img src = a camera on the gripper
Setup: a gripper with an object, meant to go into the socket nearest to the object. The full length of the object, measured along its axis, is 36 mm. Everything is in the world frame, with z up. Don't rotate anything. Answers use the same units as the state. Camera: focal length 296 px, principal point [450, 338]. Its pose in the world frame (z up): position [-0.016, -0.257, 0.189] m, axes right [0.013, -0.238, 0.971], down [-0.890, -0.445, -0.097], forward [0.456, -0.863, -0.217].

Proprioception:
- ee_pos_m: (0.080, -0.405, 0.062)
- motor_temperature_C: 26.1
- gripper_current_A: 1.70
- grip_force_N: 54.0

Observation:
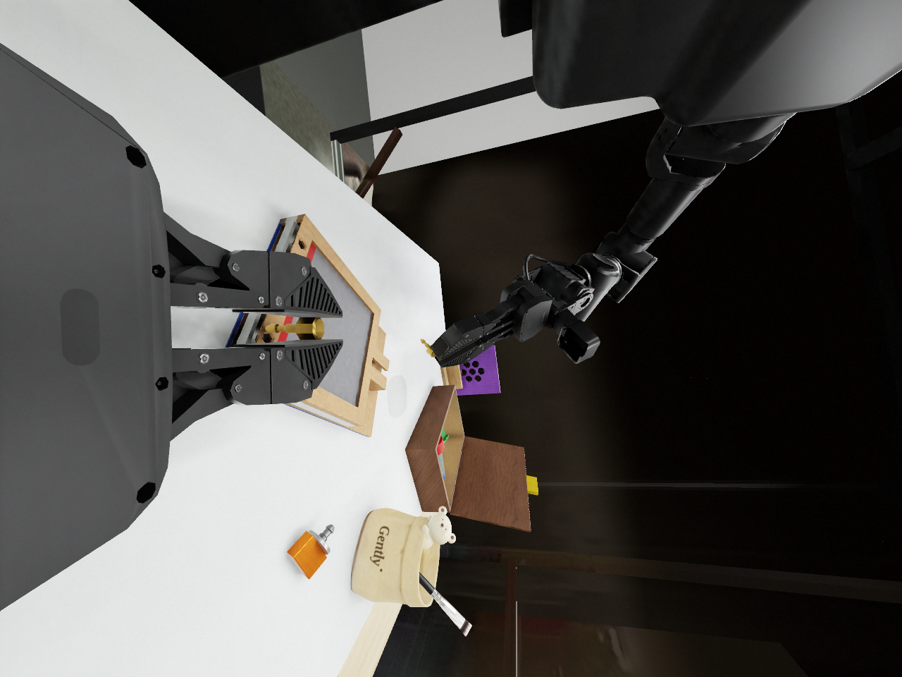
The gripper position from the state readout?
(0.080, -0.405, 0.062)
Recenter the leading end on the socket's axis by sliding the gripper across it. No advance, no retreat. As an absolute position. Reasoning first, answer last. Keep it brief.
Now at (0.080, -0.405, 0.062)
Move by (-0.005, -0.005, 0.000)
x: 0.080 - 0.005 = 0.075
y: -0.405 - 0.005 = -0.410
z: 0.062 + 0.000 = 0.062
Answer: (0.075, -0.410, 0.062)
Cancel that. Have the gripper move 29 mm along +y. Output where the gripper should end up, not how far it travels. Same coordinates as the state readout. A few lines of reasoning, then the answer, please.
Now at (0.080, -0.405, 0.062)
Move by (0.000, 0.029, 0.000)
x: 0.080 + 0.000 = 0.080
y: -0.405 + 0.029 = -0.376
z: 0.062 + 0.000 = 0.062
Answer: (0.080, -0.376, 0.062)
